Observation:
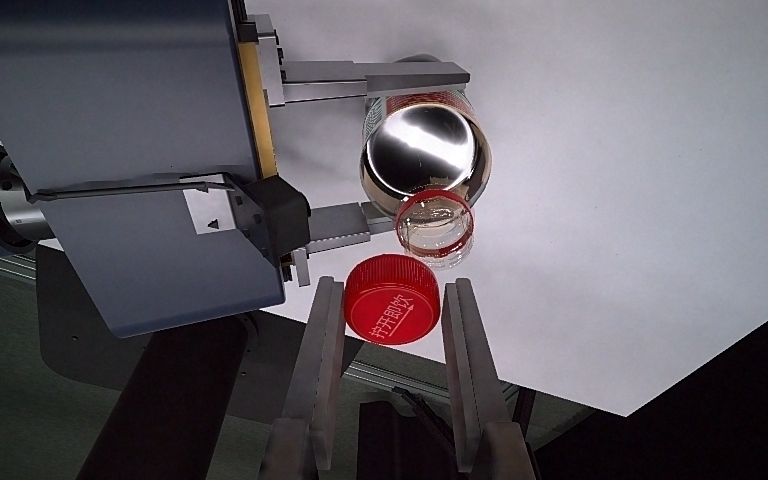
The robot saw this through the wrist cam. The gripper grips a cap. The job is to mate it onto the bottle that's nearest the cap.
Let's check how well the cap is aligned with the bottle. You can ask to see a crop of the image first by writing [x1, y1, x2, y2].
[230, 110, 530, 410]
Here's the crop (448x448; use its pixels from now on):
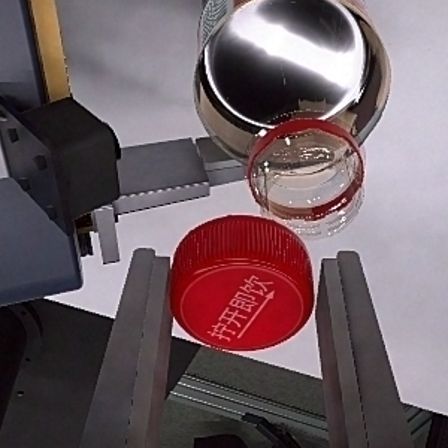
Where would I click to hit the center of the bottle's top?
x=310, y=203
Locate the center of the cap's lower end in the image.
x=241, y=265
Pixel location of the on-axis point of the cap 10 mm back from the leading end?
x=241, y=300
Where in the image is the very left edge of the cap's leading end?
x=173, y=271
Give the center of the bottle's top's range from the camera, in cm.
16.0 cm
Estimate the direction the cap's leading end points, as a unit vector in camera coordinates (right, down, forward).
[0.01, -0.62, 0.79]
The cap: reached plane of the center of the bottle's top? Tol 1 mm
no
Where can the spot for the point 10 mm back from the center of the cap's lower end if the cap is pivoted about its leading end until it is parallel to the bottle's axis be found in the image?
x=242, y=300
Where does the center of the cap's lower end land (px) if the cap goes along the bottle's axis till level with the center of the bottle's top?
x=239, y=199
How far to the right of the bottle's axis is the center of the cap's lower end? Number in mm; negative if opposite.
-17
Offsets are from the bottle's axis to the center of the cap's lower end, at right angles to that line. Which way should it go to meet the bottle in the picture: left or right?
Right
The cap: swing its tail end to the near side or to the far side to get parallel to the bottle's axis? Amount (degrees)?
1° to the near side
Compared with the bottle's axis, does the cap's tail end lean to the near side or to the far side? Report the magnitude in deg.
1° to the far side
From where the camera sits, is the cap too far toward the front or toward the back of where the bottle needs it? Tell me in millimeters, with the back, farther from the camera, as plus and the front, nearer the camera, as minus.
-3 mm
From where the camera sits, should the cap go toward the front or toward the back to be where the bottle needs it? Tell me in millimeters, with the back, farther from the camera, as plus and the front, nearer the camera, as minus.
+3 mm
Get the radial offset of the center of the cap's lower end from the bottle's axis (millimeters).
17
